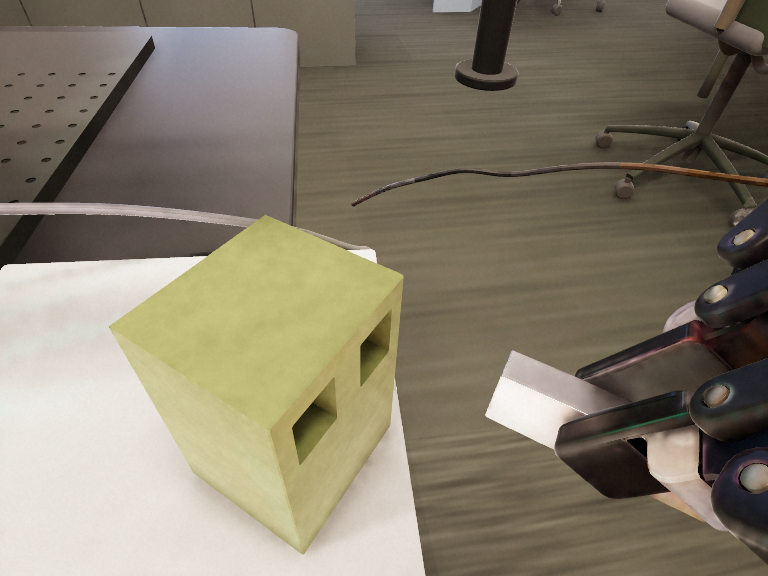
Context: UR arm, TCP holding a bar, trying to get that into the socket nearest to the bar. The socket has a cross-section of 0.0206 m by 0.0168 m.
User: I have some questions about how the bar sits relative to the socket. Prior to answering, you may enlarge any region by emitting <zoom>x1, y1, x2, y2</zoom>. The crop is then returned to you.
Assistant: <zoom>250, 190, 620, 560</zoom>
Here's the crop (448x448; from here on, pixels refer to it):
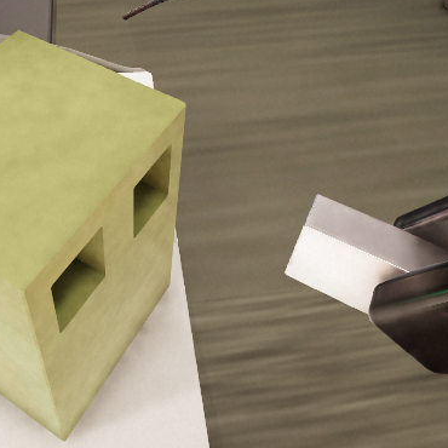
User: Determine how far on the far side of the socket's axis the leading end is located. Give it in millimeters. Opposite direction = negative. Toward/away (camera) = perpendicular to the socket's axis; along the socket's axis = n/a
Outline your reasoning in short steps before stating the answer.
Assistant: Leading end at (300, 233), socket at (152, 191)
Gap along the axis ≈ 35.1 mm
Pushed straight in, it lands at (172, 170)
Its miss has a component of 8.8 px further from the camera
Scale that way ≈ 1.22 px/mm
Offset = 8.8 / 1.22 = 7.2 mm
=> 7.2
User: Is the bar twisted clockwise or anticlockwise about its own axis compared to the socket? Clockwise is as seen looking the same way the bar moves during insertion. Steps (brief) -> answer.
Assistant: Across its leading end, its midline runs from (290, 256) to (310, 208)
Matched to the socket, that would run from (292, 252) to (308, 212)
So it's rolled about 11° clockwise
=> clockwise
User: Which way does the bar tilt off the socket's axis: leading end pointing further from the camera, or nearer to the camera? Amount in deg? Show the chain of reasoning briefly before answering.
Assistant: If it were straight, the bar would be seen about 86° from end-on
It's seen about 90° from end-on
Its tail end leans 90 - 86 = 4° further from the camera, so its leading end points nearer to the camera
=> nearer, 4 degrees
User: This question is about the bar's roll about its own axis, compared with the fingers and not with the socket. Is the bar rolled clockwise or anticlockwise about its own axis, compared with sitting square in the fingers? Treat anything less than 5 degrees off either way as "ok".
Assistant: clockwise
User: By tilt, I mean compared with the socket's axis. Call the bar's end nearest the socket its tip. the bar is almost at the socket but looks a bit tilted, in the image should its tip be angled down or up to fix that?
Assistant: its tip should be angled up.
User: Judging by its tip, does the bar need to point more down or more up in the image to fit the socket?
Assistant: up
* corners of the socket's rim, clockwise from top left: (172, 142), (168, 194), (133, 240), (133, 188)
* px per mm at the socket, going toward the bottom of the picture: 4.1
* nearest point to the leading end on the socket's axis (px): (285, 260)
